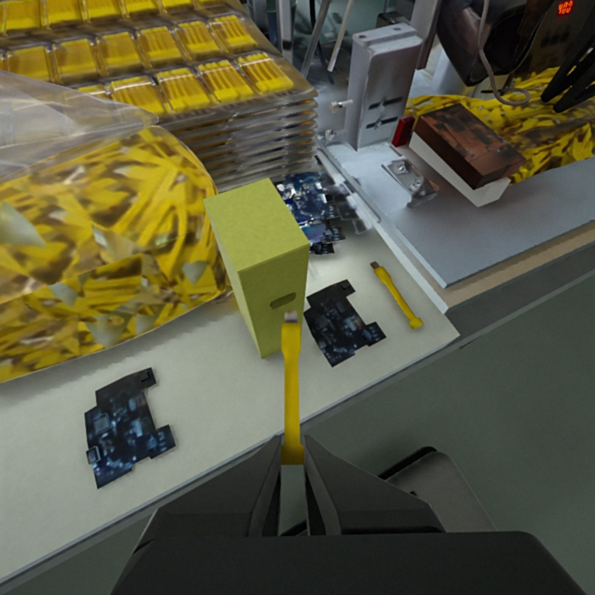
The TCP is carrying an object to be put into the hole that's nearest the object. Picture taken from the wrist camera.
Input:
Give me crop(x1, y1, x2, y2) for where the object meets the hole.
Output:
crop(250, 260, 410, 420)
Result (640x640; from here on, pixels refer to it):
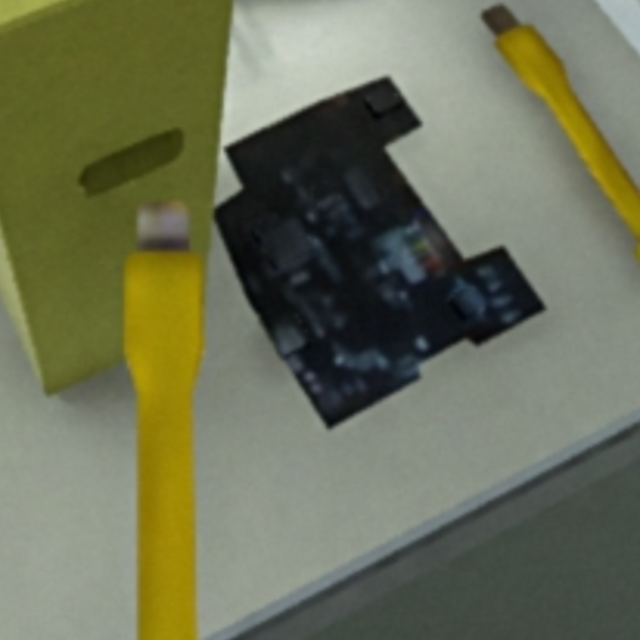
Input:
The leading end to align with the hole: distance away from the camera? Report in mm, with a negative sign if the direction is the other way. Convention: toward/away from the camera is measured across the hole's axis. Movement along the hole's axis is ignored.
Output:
7.2
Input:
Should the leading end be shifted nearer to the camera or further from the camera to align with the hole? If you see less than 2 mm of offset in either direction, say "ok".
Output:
further
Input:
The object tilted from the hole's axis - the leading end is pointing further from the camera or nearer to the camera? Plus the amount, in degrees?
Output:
further, 5°
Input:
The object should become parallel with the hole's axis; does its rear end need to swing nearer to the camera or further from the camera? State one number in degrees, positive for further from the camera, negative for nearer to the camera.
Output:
5
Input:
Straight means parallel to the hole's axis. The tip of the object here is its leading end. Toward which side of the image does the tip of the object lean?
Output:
Right
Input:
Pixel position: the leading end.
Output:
(163, 203)
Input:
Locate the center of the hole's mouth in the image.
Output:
(132, 162)
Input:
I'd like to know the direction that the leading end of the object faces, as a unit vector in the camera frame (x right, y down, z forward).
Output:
[-0.02, -0.89, 0.45]
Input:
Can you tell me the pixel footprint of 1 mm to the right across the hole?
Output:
7.6
